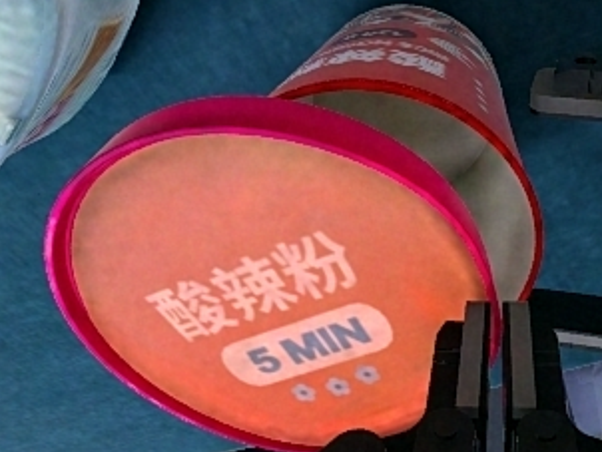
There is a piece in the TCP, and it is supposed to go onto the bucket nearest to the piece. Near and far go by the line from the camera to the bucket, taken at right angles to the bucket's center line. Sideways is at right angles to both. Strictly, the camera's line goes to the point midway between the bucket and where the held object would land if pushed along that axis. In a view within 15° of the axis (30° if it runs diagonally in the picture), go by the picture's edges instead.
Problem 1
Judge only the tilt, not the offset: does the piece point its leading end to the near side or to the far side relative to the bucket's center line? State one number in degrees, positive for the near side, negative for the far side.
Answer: -1

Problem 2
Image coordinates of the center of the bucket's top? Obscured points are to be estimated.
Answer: (371, 250)

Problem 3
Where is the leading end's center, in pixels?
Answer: (293, 294)

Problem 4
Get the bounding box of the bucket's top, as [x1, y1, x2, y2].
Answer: [196, 83, 543, 367]

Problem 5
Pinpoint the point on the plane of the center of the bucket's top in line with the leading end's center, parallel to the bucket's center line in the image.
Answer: (311, 244)

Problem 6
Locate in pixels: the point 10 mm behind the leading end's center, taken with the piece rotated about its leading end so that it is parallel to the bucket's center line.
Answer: (284, 318)

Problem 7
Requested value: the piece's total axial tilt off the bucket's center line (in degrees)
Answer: 1
